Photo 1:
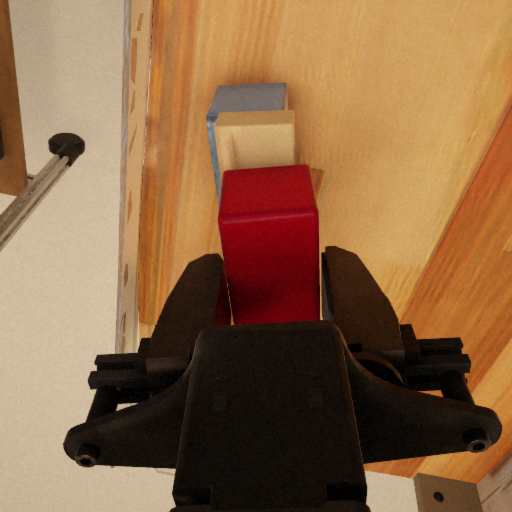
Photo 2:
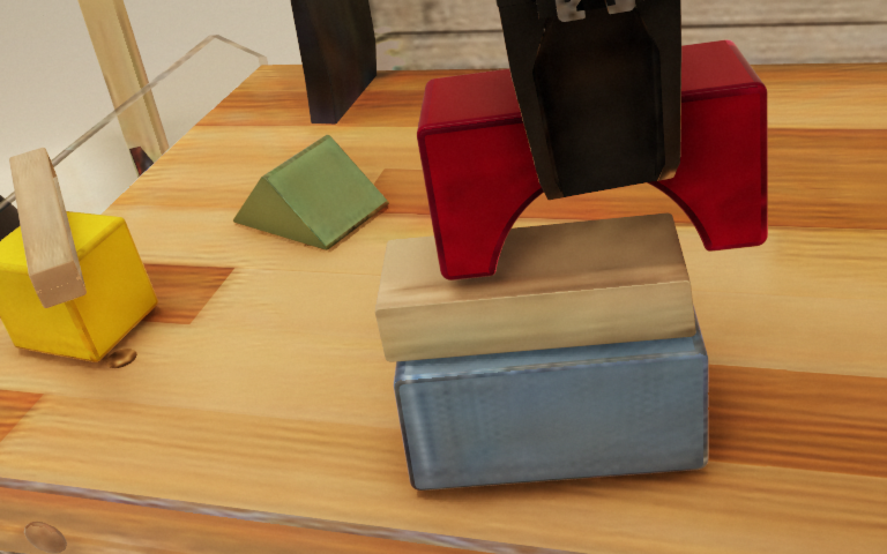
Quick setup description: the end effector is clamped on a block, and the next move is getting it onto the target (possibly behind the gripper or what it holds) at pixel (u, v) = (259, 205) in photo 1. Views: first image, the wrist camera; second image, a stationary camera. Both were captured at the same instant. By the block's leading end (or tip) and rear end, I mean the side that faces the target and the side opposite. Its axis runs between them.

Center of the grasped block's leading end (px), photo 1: [272, 239]
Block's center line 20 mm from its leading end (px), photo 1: [273, 274]
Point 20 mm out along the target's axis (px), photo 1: [253, 238]
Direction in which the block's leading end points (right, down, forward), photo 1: [0.00, -0.59, 0.81]
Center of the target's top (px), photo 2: [528, 257]
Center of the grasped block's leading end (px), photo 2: [596, 232]
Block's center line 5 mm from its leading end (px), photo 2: [594, 209]
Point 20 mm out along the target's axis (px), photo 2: [517, 167]
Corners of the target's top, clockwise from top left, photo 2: [384, 237], [673, 209], [692, 280], [372, 309]
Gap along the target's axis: 1.8 mm
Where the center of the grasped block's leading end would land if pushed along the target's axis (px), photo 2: [596, 240]
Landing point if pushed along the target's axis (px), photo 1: [272, 237]
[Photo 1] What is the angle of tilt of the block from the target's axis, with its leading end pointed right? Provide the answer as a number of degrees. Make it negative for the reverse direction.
-5
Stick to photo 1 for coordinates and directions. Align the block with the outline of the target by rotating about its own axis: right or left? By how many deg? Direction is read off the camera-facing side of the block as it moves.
1° right
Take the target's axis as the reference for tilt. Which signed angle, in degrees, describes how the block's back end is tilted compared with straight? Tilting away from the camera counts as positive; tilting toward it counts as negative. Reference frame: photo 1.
-2°
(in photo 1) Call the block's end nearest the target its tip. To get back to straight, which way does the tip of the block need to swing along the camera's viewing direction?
Toward the camera
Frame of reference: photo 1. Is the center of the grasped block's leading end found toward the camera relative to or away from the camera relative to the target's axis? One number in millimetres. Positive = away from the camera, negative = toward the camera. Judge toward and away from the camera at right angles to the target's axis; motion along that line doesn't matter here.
12.7
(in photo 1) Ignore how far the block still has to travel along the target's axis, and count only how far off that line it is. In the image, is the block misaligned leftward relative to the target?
No
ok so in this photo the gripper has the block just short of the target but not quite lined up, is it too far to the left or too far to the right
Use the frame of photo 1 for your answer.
too far to the right
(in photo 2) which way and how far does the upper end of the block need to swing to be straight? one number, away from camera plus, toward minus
-6°
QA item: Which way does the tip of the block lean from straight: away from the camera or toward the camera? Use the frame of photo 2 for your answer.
The tip leans 6° toward the camera.
